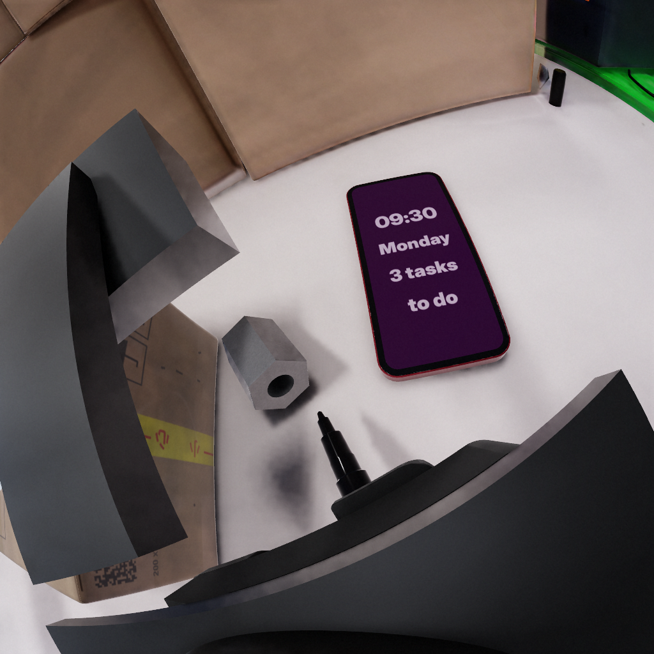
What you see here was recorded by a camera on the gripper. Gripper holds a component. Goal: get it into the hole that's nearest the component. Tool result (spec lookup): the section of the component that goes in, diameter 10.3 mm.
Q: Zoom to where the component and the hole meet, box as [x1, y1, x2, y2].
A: [250, 350, 390, 490]
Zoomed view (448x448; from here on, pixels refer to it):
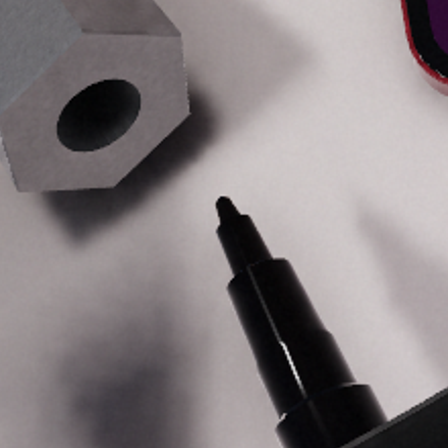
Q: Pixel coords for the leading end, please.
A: (219, 196)
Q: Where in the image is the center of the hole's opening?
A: (99, 116)
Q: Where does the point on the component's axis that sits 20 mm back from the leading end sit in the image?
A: (273, 307)
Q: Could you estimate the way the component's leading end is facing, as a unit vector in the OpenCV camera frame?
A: [-0.38, -0.63, 0.68]
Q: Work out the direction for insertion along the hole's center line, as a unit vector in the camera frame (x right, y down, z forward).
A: [-0.53, -0.51, 0.68]
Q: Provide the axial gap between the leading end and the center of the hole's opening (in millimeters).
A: 22 mm
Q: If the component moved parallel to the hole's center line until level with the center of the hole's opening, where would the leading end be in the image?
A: (151, 106)
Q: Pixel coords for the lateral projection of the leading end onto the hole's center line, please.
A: (165, 210)
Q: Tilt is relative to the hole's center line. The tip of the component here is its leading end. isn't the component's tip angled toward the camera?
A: yes
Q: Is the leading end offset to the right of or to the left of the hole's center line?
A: right
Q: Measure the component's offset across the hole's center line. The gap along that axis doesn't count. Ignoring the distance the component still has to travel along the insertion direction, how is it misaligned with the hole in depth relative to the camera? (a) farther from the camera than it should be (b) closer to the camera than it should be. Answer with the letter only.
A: a
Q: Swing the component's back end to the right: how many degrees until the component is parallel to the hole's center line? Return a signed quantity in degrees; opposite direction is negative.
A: 11
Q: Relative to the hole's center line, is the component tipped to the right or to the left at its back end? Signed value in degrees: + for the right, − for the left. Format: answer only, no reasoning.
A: -11
